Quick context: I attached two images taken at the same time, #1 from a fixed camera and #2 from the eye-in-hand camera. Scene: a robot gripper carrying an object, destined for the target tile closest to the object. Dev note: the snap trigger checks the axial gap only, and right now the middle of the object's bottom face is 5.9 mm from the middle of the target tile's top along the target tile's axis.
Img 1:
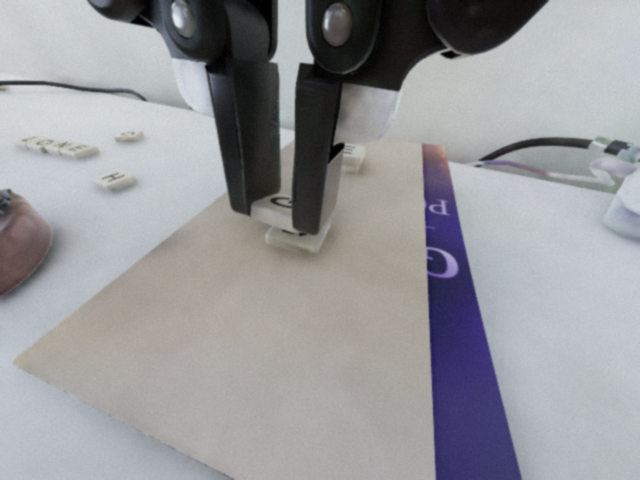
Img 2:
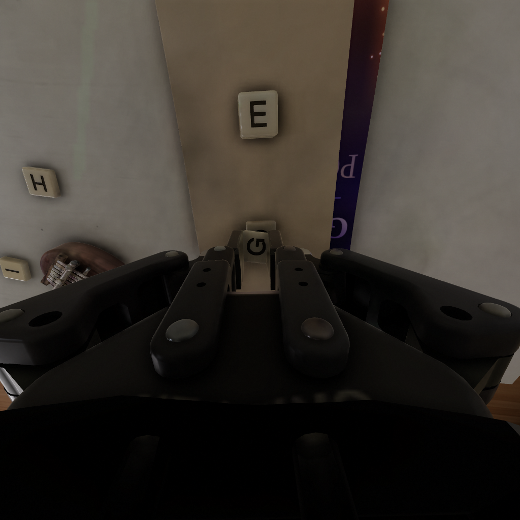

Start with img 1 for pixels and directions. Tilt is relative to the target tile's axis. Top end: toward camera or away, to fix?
toward
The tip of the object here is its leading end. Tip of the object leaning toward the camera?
Yes
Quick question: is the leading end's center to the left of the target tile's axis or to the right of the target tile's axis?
Left
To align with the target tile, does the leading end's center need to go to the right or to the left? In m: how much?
Right, 0.0046 m
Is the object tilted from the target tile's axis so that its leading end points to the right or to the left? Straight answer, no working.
Left
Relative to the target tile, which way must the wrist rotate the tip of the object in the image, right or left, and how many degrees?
Right, 9.5 degrees
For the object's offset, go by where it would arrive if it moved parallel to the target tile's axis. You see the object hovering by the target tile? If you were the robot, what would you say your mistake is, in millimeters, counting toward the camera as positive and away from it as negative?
+2.7 mm
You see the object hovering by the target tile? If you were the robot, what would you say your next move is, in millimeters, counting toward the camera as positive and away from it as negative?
-2.7 mm
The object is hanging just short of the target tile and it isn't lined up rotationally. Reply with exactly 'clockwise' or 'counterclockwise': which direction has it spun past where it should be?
clockwise
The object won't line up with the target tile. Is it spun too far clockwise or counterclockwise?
It's spun 8.4° too far clockwise.
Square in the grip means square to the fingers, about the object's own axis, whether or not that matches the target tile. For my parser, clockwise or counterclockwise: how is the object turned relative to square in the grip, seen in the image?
clockwise
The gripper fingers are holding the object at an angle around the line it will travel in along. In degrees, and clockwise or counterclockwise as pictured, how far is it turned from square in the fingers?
7.6 degrees, clockwise
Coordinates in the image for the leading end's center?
(285, 217)
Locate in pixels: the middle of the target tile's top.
(299, 225)
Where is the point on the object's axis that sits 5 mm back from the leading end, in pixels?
(287, 203)
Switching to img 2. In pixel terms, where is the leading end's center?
(256, 246)
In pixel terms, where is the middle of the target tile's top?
(261, 236)
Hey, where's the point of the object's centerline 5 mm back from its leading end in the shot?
(256, 247)
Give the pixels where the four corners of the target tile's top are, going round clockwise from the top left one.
(245, 222), (276, 221), (276, 250), (247, 250)
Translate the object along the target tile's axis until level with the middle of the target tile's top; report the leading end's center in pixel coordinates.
(256, 243)
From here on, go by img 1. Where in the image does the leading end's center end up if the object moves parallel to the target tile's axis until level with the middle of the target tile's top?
(286, 230)
